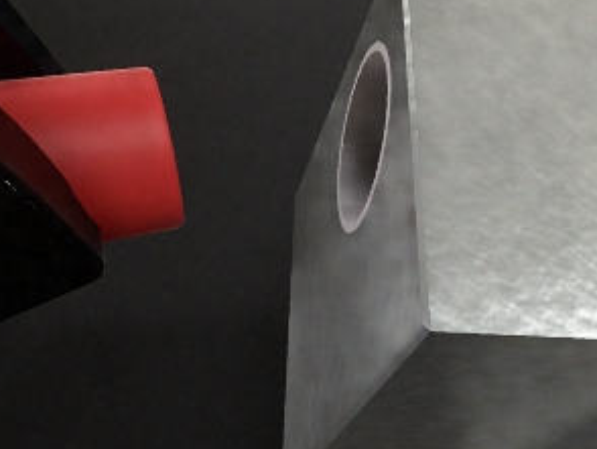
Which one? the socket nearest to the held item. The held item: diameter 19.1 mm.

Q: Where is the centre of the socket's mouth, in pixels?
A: (361, 136)
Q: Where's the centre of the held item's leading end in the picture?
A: (166, 148)
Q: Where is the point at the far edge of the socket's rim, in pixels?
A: (343, 136)
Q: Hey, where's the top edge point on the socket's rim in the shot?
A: (374, 51)
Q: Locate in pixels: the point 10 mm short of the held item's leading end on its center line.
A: (67, 162)
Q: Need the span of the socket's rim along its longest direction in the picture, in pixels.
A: 174 px
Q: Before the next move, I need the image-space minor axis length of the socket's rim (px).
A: 40 px
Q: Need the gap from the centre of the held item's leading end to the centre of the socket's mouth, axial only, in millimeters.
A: 22 mm
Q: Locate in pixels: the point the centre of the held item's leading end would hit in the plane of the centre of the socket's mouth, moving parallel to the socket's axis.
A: (355, 175)
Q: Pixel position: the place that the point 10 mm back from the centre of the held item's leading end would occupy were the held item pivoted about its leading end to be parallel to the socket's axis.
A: (66, 133)
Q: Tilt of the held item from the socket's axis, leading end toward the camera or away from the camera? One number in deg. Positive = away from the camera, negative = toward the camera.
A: 5
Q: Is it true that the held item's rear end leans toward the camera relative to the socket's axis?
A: Yes
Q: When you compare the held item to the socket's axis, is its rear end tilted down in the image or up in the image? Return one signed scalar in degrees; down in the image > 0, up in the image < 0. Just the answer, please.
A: 18
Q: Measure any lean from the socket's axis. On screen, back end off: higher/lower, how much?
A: Lower, 18°
